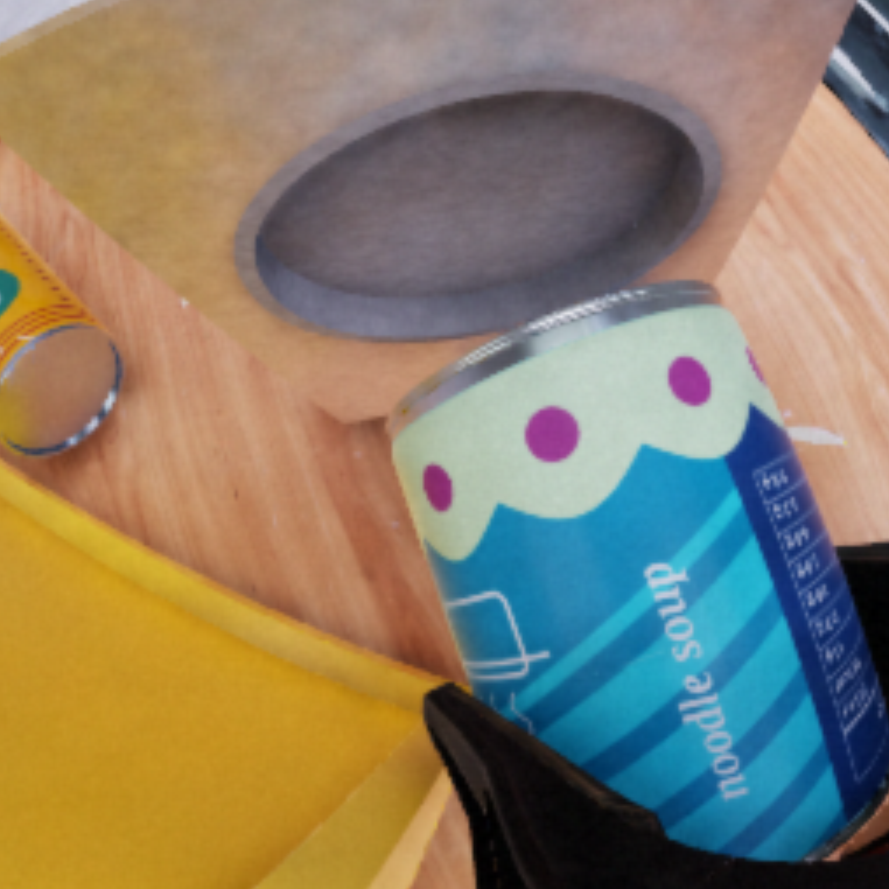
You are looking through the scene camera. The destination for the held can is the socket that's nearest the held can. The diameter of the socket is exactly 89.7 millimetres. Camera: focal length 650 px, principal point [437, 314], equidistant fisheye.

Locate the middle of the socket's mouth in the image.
[486, 247]
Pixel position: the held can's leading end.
[556, 372]
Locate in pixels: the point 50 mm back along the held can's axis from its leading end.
[634, 574]
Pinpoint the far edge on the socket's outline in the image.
[511, 324]
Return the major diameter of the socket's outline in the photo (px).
456 px
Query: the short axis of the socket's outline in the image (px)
228 px
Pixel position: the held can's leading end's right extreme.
[716, 306]
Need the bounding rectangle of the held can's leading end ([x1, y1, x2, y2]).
[385, 277, 718, 440]
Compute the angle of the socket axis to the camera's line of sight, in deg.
62°
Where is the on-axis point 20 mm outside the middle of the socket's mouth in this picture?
[508, 340]
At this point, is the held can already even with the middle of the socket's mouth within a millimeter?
no
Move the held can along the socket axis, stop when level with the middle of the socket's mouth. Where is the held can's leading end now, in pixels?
[537, 299]
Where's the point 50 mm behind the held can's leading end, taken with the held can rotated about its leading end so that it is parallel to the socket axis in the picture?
[604, 584]
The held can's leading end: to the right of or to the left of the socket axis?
right
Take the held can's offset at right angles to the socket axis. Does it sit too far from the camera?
Yes.
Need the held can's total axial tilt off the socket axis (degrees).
8°
